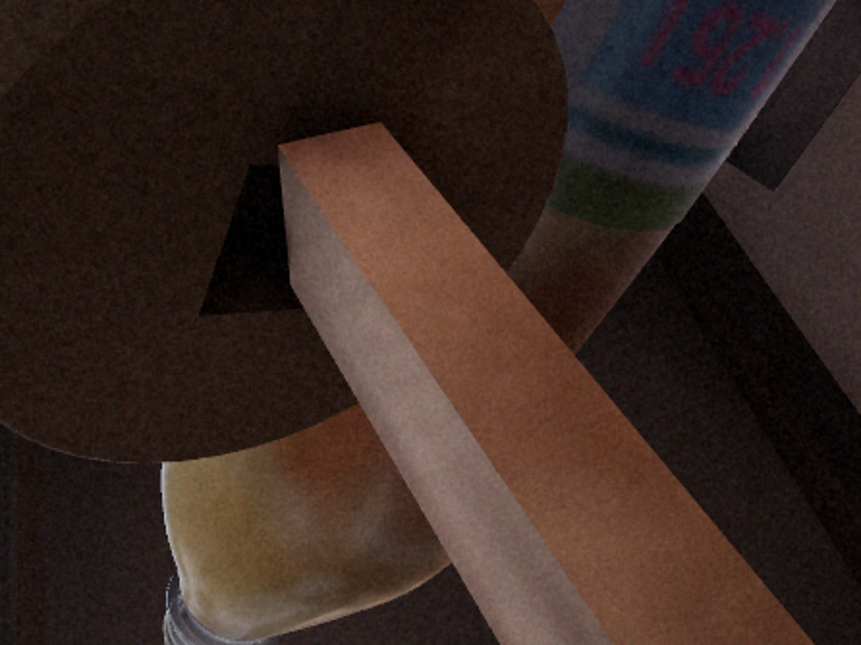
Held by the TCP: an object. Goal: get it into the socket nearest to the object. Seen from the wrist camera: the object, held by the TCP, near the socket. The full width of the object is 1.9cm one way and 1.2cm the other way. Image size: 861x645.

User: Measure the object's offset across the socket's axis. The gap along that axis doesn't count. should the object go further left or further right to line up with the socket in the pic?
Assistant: further left

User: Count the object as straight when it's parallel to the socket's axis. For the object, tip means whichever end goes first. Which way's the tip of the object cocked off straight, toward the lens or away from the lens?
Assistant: Away

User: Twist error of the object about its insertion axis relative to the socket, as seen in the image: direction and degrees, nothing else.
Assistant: counterclockwise 19°

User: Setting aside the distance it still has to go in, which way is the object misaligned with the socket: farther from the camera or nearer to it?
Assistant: Nearer

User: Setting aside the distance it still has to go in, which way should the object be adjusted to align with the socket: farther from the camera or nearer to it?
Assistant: Farther
